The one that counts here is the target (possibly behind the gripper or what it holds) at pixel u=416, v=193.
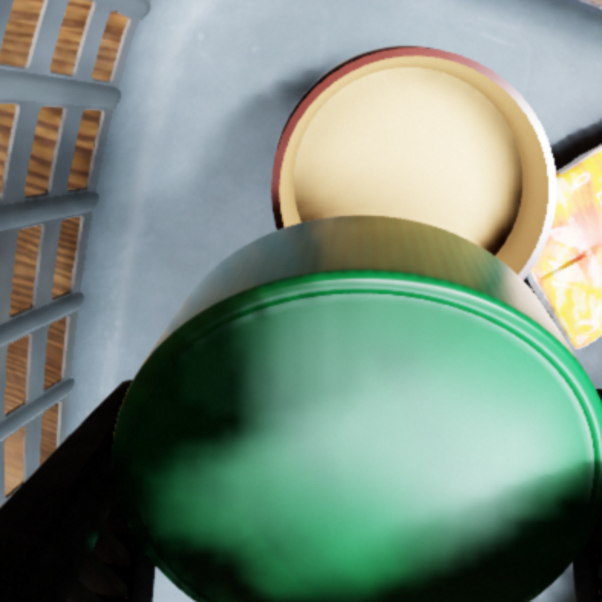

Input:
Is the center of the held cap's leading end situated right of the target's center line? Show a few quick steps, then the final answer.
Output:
Leading end at (362, 419), target at (416, 193)
Gap along the axis ≈ 33.0 mm
Pushed straight on, it lands at (364, 347)
Its miss has a component of 51.2 px left
Scale that way ≈ 4.84 px/mm
Offset = 51.2 / 4.84 = 10.6 mm
=> no

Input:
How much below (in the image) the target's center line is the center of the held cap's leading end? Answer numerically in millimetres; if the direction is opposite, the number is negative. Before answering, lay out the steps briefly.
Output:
Leading end at (362, 419), target at (416, 193)
Gap along the axis ≈ 33.0 mm
Pushed straight on, it lands at (364, 347)
Its miss has a component of 154.1 px down in the image
Scale that way ≈ 4.7 px/mm
Offset = 154.1 / 4.7 = 32.8 mm
=> 32.8

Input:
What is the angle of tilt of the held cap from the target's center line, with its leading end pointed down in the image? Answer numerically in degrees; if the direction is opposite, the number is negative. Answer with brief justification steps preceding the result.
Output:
Leading end at (362, 419)
20 mm back along its center line: (362, 500)
If it were straight, that would be at (360, 488)
The difference has a component of 11.8 px down in the image
At about 6.0 px/mm, that's 11.8 / 6.0 = 2.0 mm
Its tail end leans asin(2.0 / 20) = 6° that way, so its leading end points up in the image
=> -6
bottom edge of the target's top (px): (414, 333)
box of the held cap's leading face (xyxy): [158, 215, 566, 560]
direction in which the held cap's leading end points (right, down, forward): [-0.02, -0.27, 0.96]
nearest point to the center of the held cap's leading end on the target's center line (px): (433, 217)
